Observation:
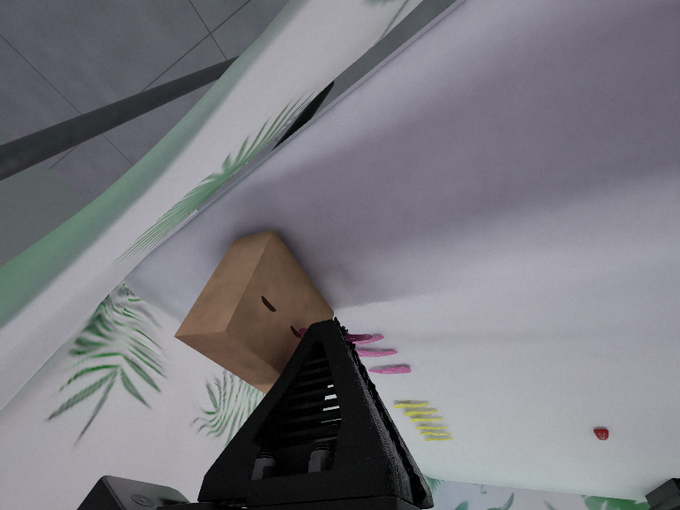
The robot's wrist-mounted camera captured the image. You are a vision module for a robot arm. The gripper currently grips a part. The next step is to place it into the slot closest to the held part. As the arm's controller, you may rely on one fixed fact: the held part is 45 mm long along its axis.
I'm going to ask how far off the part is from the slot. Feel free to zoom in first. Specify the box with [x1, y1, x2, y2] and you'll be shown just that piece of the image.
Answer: [270, 280, 380, 390]
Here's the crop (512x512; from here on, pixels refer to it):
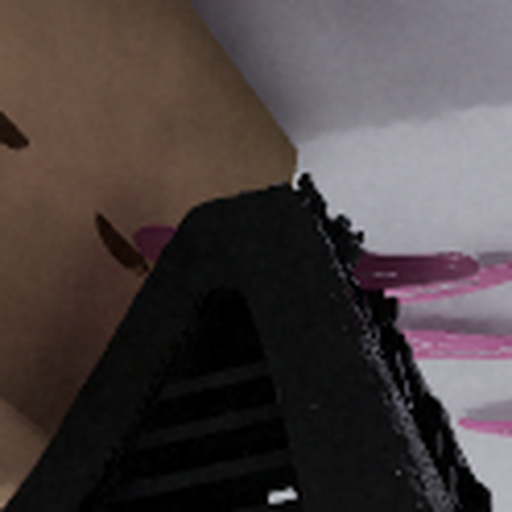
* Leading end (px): (139, 250)
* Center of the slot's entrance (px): (121, 249)
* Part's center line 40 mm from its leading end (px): (433, 273)
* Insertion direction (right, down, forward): [-0.91, 0.18, 0.36]
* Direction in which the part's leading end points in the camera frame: [-0.88, 0.08, 0.47]
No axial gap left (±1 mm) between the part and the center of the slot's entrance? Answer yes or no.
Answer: No
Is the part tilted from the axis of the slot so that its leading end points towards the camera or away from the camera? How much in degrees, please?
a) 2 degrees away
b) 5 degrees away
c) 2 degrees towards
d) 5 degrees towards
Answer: b
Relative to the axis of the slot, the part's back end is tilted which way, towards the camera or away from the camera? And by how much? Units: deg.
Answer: Towards, 5 degrees
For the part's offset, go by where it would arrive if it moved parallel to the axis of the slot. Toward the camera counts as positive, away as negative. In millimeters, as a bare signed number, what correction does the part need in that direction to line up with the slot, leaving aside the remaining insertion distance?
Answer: -2
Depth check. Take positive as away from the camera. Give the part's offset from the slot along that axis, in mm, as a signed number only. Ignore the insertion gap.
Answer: -2
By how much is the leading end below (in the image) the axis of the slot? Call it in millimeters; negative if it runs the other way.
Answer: 0
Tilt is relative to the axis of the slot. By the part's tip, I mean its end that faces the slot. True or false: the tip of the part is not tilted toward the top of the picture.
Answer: False
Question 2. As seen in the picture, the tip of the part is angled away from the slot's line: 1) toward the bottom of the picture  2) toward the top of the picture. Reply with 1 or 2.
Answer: 2
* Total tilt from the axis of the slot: 9 degrees
